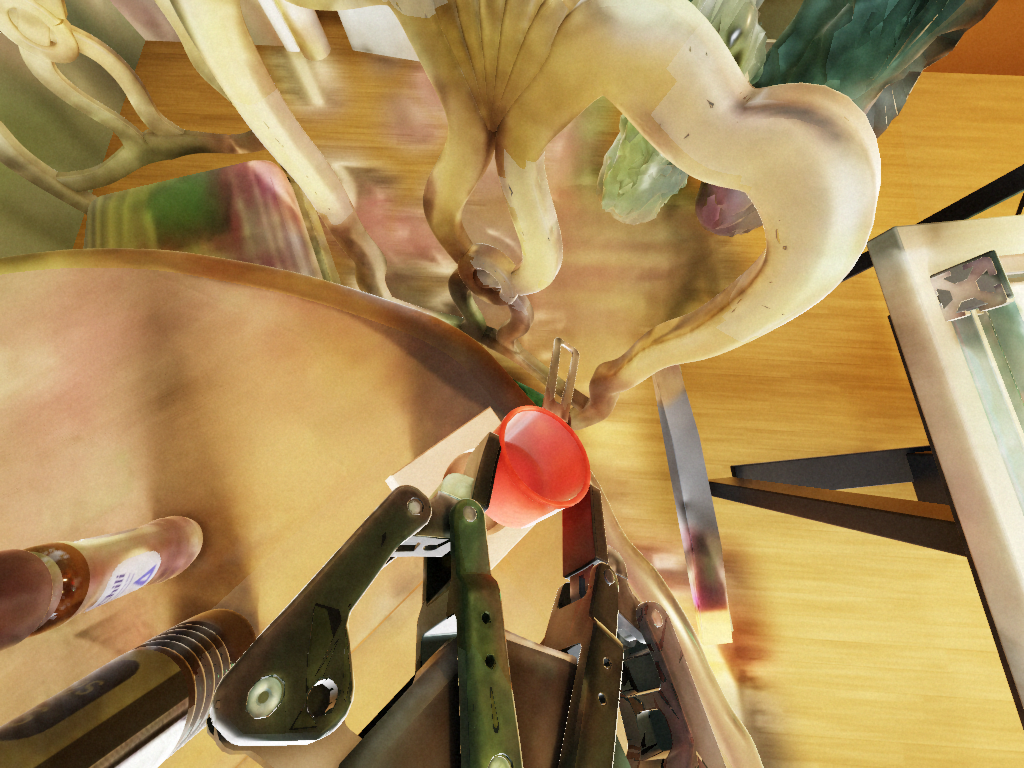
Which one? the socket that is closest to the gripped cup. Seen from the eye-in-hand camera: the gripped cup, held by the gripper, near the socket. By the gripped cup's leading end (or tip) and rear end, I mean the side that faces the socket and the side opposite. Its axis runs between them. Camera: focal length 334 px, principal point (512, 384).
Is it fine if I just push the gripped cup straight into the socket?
No. Swing the gripped cup's rear end 17° toward the bottom of the picture and 12° toward the viewer, pivoting on its leading end. Shift the gripped cup 2 mm toward the bottom of the picture and 6 mm toward the viewer. Then guide it straight in.
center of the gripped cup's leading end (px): (509, 481)
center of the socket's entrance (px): (482, 490)
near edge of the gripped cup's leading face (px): (469, 485)
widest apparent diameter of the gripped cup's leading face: 94 px
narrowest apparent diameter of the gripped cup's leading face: 72 px
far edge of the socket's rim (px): (520, 483)
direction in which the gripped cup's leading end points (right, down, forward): [-0.51, 0.58, 0.64]
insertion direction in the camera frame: [-0.40, 0.32, 0.86]
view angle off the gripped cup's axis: 39°
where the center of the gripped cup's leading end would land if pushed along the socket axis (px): (490, 484)
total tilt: 20°
